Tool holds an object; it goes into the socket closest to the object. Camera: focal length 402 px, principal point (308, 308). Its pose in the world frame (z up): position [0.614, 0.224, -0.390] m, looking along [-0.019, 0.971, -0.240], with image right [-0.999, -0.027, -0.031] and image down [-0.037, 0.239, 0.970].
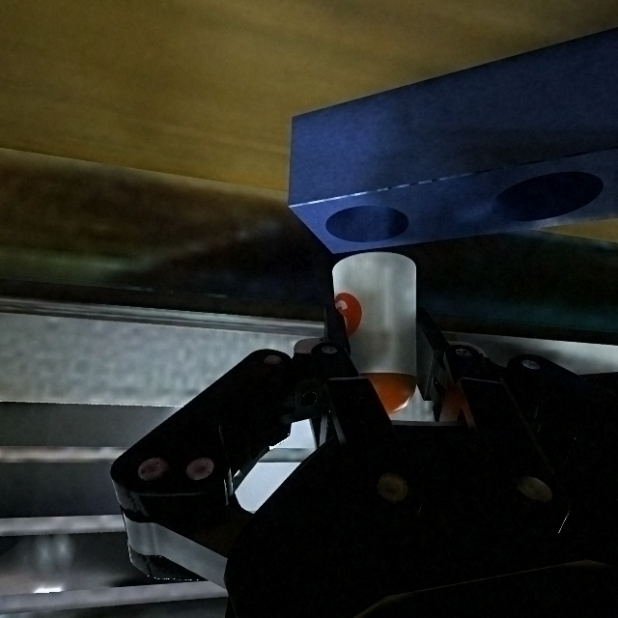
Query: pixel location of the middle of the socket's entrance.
(366, 225)

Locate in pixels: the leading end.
(373, 269)

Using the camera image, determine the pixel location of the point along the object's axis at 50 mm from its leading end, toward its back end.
(377, 388)

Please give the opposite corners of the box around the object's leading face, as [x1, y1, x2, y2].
[332, 250, 415, 284]

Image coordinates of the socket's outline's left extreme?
(325, 227)

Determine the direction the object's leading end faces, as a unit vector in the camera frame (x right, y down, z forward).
[0.02, -0.95, 0.31]

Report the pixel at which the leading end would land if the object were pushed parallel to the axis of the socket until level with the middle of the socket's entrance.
(373, 211)

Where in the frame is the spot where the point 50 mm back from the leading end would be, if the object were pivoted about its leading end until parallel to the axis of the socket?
(374, 389)

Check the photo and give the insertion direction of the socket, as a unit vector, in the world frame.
[0.00, 0.00, -1.00]

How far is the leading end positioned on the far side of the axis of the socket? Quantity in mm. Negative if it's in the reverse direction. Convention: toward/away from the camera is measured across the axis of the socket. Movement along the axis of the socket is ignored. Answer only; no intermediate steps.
-13.4

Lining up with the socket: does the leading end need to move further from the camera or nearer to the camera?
Further

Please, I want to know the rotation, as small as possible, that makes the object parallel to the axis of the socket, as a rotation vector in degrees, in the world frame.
[-4, 1, 0]

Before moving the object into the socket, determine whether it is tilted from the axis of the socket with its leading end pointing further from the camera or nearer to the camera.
Further

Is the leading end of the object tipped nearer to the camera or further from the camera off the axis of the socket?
Further

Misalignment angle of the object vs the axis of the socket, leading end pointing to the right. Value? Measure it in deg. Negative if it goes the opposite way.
-1
